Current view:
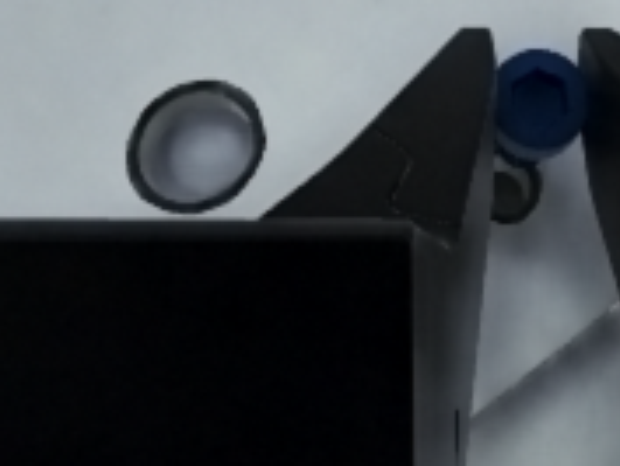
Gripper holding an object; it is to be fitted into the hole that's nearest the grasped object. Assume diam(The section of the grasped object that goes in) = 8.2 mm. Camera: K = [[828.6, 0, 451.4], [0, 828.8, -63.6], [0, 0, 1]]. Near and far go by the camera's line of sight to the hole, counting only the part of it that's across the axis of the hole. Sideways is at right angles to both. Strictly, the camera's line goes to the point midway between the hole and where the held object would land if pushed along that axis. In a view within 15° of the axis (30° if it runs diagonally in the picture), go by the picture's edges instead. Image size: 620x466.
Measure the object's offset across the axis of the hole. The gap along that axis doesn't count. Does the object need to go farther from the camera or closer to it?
Closer to the camera, by 5.3 mm.
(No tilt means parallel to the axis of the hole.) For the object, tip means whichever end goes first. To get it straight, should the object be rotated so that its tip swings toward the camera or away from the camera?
Toward the camera
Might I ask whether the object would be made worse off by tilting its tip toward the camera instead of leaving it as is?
No
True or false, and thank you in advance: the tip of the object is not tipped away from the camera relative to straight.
False
